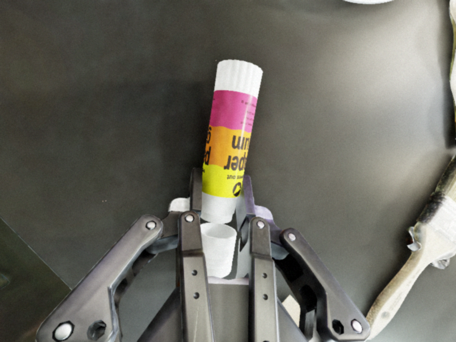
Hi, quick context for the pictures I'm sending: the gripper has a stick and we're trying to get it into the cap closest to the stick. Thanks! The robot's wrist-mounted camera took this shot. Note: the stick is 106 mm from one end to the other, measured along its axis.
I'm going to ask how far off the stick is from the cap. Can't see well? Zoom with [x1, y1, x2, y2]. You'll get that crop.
[100, 90, 300, 290]
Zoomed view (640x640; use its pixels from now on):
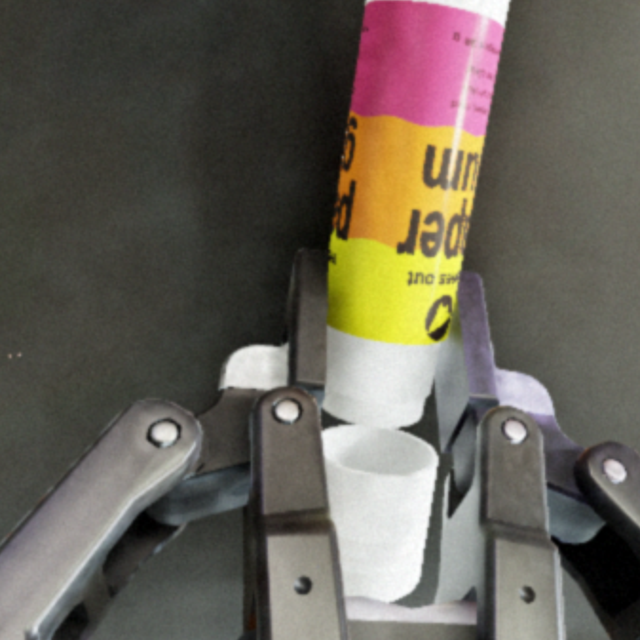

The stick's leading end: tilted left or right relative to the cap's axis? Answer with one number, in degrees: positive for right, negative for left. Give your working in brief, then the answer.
Leading end at (370, 407)
50 mm back along its center line: (405, 197)
If it were straight, that would be at (400, 195)
The difference has a component of 5.2 px right
At about 4.43 px/mm, that's 5.2 / 4.43 = 1.2 mm
Its rear end leans asin(1.2 / 50) = 1° that way, so its leading end points left
=> -1

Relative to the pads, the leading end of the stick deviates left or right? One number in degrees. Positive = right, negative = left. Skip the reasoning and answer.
0

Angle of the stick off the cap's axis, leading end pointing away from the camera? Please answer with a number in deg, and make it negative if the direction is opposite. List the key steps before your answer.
If it were straight, the stick would be seen about 71° from end-on
It's seen about 68° from end-on
Its rear end leans 71 - 68 = 3° toward the camera, so its leading end points away from the camera
=> +3
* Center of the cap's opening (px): (375, 448)
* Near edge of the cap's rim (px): (372, 473)
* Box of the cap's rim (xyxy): [316, 426, 433, 474]
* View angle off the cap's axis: 68°
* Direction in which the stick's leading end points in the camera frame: [-0.17, 0.97, 0.16]
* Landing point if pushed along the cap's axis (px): (364, 447)
